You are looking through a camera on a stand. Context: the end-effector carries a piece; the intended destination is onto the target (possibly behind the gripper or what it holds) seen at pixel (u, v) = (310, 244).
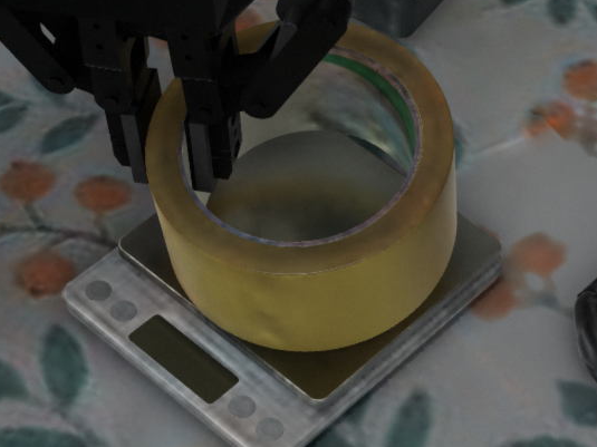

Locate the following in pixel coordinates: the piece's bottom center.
(311, 221)

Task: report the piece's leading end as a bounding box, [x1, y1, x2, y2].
[168, 102, 456, 352]

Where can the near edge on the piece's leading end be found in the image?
(309, 352)

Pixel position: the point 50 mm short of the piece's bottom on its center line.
(299, 144)

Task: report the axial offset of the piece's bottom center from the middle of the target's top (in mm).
11.3 mm

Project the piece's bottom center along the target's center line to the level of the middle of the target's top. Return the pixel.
(310, 242)

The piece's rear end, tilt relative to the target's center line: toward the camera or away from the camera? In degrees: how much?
Toward, 11°

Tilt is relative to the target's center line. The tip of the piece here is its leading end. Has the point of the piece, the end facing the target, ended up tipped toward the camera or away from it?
Away from it
